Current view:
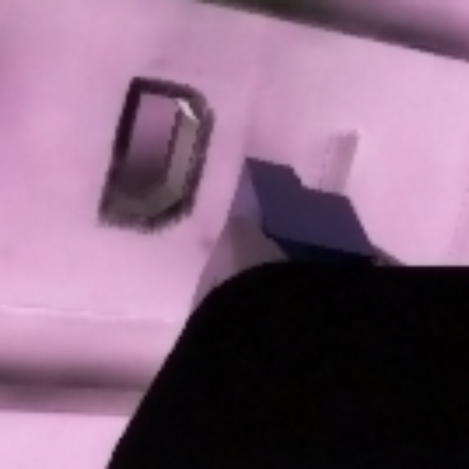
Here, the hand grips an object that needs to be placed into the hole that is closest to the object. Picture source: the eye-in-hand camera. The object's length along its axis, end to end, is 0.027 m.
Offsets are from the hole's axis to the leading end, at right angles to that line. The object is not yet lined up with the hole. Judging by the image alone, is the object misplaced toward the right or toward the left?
Toward the right
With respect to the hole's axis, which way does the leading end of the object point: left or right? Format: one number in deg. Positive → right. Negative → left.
14
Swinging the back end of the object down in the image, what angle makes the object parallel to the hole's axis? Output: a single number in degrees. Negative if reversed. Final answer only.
-4
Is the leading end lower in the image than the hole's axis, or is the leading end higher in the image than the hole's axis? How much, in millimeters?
0.7 mm higher
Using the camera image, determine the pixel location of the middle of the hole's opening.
(159, 158)
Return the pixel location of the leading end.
(261, 228)
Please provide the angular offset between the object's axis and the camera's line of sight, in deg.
26
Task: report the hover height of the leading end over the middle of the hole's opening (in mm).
35.4
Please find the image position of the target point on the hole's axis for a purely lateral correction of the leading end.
(241, 237)
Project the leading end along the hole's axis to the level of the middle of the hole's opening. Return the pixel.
(176, 151)
